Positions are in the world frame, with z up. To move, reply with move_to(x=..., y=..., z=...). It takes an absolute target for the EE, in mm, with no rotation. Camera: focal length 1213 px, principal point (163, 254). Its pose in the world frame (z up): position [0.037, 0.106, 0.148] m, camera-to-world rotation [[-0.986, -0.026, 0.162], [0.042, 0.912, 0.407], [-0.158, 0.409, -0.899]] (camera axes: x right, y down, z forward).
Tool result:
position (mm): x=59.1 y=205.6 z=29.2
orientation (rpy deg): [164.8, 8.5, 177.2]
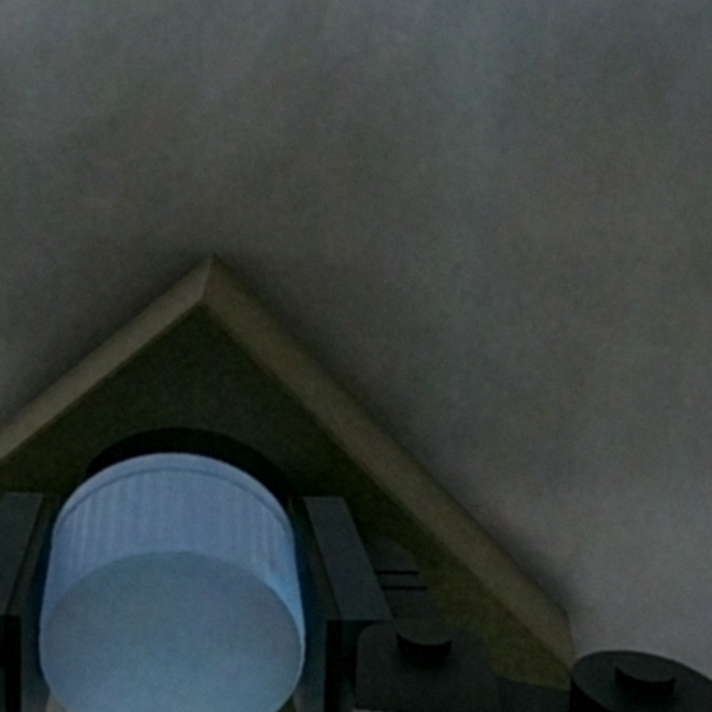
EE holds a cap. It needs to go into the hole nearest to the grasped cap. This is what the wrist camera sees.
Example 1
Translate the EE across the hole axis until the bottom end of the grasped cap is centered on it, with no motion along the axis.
move_to(x=59.0, y=210.8, z=29.2)
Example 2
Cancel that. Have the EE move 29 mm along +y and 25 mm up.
move_to(x=59.1, y=234.6, z=54.2)
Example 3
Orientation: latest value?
[164.8, 8.5, 177.2]
